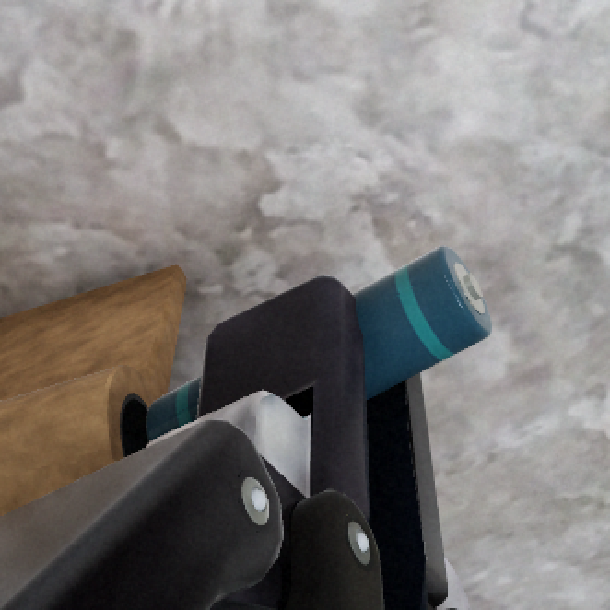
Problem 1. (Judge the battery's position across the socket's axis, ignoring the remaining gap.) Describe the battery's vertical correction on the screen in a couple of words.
Move it up
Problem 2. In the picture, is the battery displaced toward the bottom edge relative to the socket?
Yes
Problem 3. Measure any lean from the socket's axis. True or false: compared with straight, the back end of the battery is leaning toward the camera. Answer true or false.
true
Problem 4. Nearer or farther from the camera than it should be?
nearer
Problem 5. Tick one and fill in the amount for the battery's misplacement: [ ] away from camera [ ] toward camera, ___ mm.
Toward camera, 2.7 mm
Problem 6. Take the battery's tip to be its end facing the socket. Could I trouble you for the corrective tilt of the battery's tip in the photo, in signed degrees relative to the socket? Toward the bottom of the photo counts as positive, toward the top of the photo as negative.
-10°
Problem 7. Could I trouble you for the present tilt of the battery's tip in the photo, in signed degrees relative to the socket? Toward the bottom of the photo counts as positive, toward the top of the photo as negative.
+10°
